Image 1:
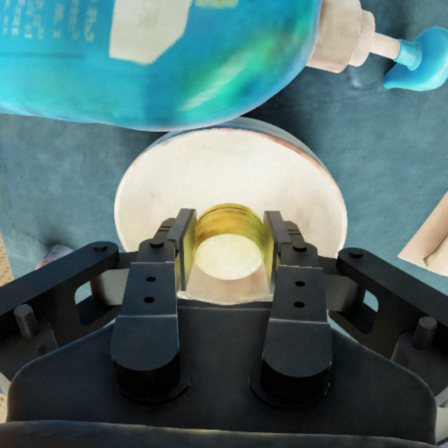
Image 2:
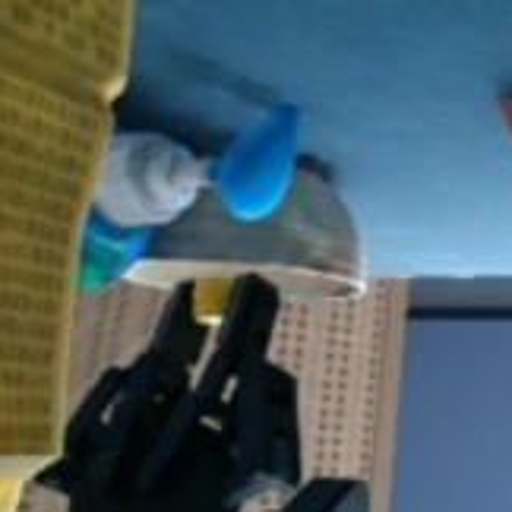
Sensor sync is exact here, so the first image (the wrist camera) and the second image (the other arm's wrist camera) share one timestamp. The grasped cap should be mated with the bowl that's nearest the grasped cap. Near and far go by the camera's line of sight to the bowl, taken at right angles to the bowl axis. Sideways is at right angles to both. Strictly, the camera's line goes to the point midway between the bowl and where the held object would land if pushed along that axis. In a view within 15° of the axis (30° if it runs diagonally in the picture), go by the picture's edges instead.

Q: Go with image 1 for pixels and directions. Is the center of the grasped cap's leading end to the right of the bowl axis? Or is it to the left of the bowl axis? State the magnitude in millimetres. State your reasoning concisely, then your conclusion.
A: Leading end at [229, 229], bowl at [227, 239]
Gap along the axis ≈ 1.4 mm
Pushed straight in, it lands at [229, 228]
Its miss has a component of 0.7 px to the right
Scale that way ≈ 2.08 px/mm
Offset = 0.7 / 2.08 = 0.3 mm
=> 0.3 mm right
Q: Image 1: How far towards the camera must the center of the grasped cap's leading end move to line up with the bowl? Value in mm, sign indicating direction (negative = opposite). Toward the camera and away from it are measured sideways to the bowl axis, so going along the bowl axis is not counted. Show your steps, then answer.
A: Image 1: leading end at [229, 229], bowl at [227, 239]
Image 2: leading end at [231, 282], bowl at [241, 282]
Let g be the gap along the axis, d the offset away from image 1's camera, and s the offset to the right in image 1
s ≈ 0.3 mm
In image 1 it looks -4.6 mm out along the axis: 0.67 g + 0.74 d = -4.6
In image 2 it looks 0.6 mm out along the axis: 0.99 g + 0.11 d - 0.09 s = 0.6
Solving: g = 1.5 mm, d = -7.5 mm
=> -7.5
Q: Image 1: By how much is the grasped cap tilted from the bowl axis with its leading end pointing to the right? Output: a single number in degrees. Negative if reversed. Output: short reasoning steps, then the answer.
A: Leading end at [229, 229]
10 mm back along its center line: [229, 244]
If it were straight, that would be at [227, 244]
The difference has a component of 1.6 px to the right
At about 2.24 px/mm, that's 1.6 / 2.24 = 0.7 mm
Its rear end leans asin(0.7 / 10) = 4° that way, so its leading end points to the left
=> -4
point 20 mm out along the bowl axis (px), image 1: [223, 269]
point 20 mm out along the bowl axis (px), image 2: [236, 322]
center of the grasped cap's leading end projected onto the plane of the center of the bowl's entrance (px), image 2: [231, 279]
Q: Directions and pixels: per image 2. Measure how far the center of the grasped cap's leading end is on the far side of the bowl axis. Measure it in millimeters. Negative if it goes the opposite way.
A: -5.9
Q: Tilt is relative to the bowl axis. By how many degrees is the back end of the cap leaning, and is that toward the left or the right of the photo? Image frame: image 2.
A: 3°, toward the right.
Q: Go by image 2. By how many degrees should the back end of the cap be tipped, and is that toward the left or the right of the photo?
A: 3°, toward the left.
